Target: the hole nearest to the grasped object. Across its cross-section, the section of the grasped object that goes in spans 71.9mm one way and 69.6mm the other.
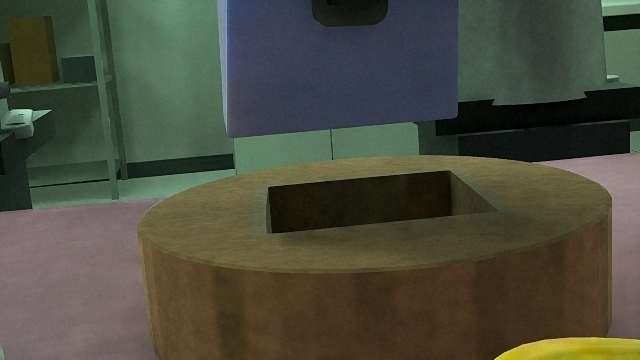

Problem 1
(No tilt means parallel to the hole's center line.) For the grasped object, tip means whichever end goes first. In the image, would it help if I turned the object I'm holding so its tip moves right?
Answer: Yes
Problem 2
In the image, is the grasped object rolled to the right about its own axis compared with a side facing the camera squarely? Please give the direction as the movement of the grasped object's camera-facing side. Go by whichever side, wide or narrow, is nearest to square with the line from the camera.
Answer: Yes
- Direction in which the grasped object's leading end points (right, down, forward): [0.05, 0.95, 0.30]
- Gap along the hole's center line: 33.6 mm
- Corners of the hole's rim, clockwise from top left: (263, 186), (449, 170), (501, 212), (266, 234)
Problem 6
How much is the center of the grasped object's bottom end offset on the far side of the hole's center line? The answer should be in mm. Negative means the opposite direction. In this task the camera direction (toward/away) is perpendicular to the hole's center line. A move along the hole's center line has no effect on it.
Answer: -3.1
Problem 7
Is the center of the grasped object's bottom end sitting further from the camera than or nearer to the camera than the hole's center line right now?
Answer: Nearer
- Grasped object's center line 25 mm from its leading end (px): (325, 32)
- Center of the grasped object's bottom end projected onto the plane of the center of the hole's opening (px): (334, 202)
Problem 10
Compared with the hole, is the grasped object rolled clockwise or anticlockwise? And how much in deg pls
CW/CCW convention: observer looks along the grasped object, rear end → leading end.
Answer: Anticlockwise, 4°
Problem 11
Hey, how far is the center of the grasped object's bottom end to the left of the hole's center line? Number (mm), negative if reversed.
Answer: +12.2
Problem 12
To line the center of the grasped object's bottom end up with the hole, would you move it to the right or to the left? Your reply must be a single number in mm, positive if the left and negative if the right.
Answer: -12.2
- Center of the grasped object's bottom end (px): (328, 106)
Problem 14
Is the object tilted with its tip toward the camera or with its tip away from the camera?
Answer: It's tilted 5° with its tip away from the camera.
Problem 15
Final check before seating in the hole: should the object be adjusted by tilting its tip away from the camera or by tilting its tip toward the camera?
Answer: It should be adjusted by tilting its tip 5° toward the camera.
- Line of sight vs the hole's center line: 77°
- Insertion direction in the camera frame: [0.07, 0.98, 0.21]
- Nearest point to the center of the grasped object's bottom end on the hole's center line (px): (364, 102)
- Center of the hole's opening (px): (369, 198)
